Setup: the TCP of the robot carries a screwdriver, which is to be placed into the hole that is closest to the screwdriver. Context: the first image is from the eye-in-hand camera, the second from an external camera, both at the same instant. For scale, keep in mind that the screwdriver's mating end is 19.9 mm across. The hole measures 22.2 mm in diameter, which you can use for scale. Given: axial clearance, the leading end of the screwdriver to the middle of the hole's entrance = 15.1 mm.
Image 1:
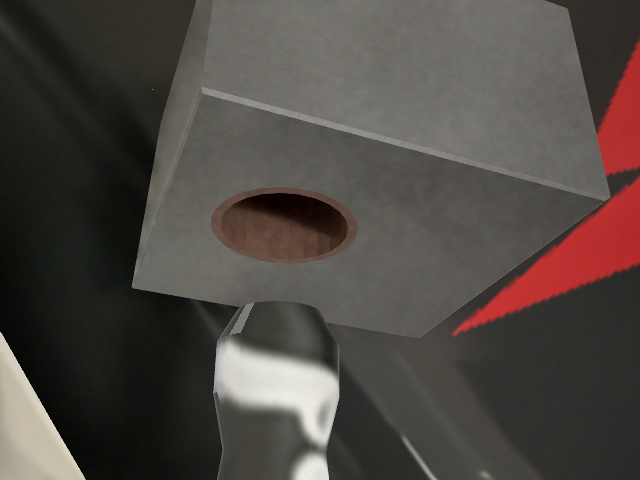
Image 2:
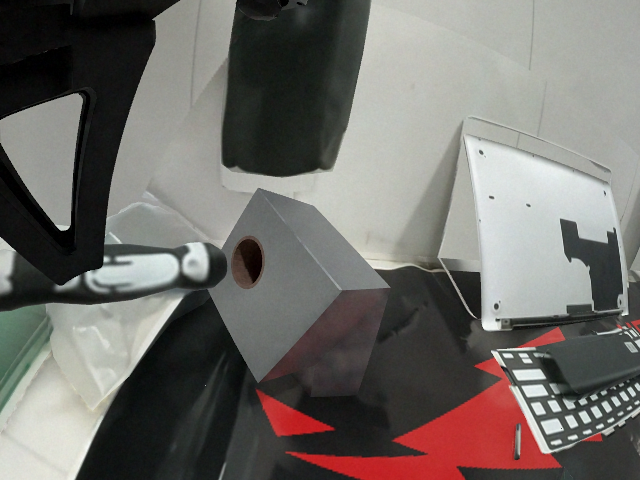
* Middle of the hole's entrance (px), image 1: x=284, y=228
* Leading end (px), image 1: x=279, y=313
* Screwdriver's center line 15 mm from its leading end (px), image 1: x=276, y=404
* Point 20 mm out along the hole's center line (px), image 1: x=278, y=335
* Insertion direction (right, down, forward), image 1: [0.02, -0.86, 0.50]
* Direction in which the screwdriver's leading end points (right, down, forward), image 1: [0.01, -0.93, 0.37]
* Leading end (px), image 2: x=219, y=264
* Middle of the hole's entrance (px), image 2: x=246, y=262
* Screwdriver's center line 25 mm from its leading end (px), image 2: x=167, y=268
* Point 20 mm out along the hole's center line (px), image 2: x=211, y=259
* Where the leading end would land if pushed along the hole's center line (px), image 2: x=245, y=266
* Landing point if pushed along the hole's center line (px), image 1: x=283, y=235
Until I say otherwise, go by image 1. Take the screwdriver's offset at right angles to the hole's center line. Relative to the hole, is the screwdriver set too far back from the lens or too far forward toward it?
Too far back from the lens, 2.2 mm.
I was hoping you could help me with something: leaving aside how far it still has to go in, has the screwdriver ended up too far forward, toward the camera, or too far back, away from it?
back
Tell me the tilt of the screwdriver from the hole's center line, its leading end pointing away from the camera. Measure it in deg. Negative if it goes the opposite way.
-8
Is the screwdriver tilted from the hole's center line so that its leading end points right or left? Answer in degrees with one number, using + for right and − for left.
-1
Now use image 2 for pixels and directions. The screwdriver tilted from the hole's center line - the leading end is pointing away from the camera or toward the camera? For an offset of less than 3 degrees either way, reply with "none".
none
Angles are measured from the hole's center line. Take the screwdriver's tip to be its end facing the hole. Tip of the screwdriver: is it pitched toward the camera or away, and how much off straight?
Toward, 2°
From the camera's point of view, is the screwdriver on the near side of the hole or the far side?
The far side.
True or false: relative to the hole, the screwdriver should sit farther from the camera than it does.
False
